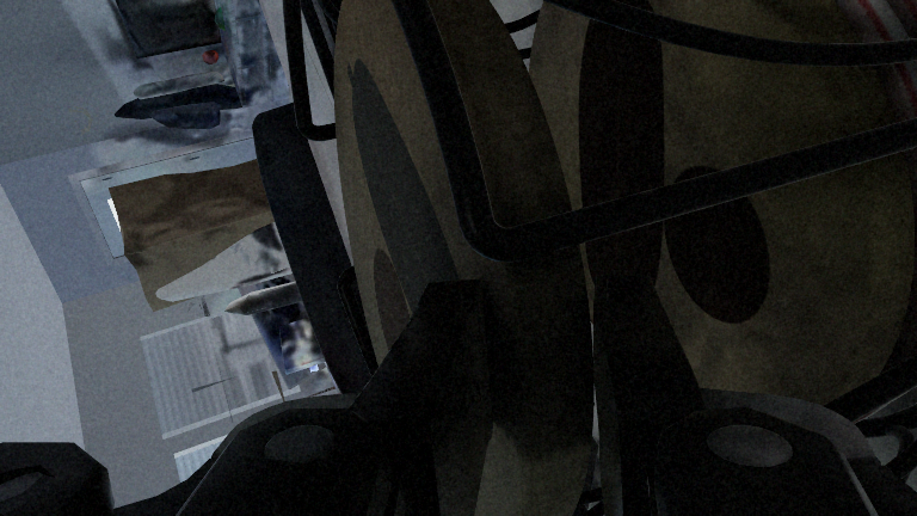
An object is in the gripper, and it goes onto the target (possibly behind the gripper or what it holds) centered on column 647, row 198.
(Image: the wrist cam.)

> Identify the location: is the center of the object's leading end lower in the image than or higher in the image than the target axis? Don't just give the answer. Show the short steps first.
Leading end at [453, 255], target at [647, 198]
Gap along the axis ≈ 40.5 mm
Pushed straight on, it lands at [646, 193]
Its miss has a component of 4.5 px up in the image
Scale that way ≈ 5.18 px/mm
Offset = 4.5 / 5.18 = 0.9 mm
Answer: Higher
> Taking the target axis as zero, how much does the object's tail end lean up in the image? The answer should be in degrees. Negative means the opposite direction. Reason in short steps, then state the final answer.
Leading end at [453, 255]
10 mm back along its center line: [399, 266]
If it were straight, that would be at [401, 272]
The difference has a component of 5.9 px up in the image
At about 5.76 px/mm, that's 5.9 / 5.76 = 1.0 mm
Its tail end leans asin(1.0 / 10) = 6° that way, so its leading end points down in the image
Answer: +6
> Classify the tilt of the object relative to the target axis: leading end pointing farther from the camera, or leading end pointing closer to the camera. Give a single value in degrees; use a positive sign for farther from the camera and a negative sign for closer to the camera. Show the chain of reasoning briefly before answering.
Leading end at [453, 255]
10 mm back along its center line: [399, 266]
If it were straight, that would be at [401, 272]
The difference has a component of 0.3 px closer to the camera
At about 1.2 px/mm, that's 0.3 / 1.2 = 0.2 mm
Its tail end leans asin(0.2 / 10) = 1° that way, so its leading end points farther from the camera
Answer: +1
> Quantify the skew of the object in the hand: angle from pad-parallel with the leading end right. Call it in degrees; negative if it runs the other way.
+63
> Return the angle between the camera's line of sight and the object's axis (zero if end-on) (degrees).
73
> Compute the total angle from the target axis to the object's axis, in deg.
6
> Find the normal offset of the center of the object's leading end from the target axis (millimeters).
0.9
